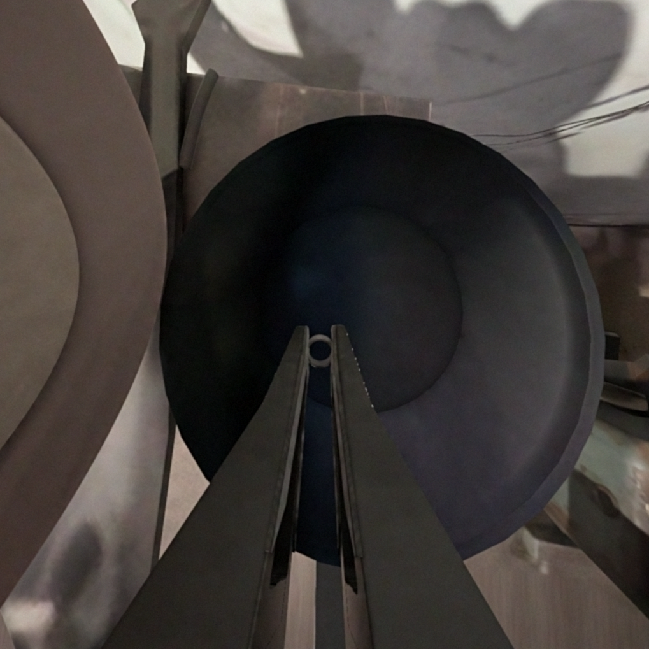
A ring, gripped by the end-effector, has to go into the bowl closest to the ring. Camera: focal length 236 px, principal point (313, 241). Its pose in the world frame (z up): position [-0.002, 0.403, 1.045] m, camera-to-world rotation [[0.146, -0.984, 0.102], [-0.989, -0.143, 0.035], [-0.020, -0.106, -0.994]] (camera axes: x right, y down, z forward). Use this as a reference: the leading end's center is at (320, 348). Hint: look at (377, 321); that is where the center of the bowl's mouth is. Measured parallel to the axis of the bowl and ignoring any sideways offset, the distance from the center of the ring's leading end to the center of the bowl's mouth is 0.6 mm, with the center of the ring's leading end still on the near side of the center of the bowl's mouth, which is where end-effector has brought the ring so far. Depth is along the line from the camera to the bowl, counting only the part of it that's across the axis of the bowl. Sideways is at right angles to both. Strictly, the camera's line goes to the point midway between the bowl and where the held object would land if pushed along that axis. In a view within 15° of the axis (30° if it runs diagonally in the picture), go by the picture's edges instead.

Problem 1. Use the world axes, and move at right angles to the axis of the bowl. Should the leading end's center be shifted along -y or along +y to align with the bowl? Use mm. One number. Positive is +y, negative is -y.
-23.0

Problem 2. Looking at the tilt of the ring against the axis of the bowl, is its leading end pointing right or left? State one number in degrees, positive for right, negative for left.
1

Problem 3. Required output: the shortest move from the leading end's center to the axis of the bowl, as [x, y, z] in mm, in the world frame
[14.9, -23.0, 0.0]

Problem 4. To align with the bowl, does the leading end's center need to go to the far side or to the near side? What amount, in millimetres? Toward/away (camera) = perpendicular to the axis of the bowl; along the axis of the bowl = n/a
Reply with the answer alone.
near side, 0.4 mm

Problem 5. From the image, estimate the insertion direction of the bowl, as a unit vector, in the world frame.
[0.00, 0.00, -1.00]

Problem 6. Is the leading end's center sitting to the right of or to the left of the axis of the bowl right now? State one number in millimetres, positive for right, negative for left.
-27.4
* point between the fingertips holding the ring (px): (320, 333)
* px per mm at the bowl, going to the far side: 2.4
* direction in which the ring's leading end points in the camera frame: [0.04, 0.09, 0.99]
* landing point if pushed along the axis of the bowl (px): (320, 348)
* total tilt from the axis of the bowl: 1 degree
